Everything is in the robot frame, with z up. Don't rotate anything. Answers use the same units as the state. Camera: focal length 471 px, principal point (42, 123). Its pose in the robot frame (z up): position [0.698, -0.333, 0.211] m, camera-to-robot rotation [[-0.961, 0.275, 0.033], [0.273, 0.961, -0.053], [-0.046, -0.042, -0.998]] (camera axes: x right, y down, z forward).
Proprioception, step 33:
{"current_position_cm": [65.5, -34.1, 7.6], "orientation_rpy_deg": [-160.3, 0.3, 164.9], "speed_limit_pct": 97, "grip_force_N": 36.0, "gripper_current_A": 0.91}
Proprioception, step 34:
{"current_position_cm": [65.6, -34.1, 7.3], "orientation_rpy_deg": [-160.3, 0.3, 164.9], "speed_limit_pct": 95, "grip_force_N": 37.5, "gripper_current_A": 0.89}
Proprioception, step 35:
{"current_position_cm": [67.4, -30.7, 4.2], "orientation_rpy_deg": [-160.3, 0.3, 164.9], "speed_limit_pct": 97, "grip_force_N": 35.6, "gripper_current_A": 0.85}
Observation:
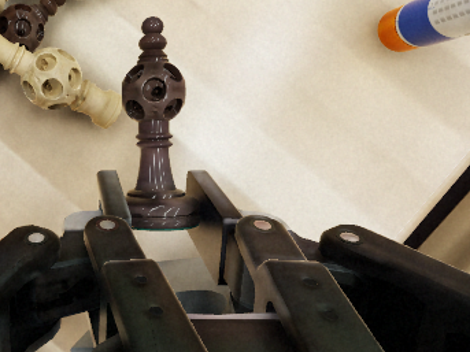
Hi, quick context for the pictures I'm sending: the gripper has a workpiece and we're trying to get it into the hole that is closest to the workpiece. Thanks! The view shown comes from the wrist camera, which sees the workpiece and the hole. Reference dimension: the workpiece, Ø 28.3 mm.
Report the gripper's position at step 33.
[65.5, -34.1, 7.6]
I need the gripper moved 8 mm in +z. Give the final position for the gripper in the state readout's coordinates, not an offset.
[67.4, -30.7, 5.0]
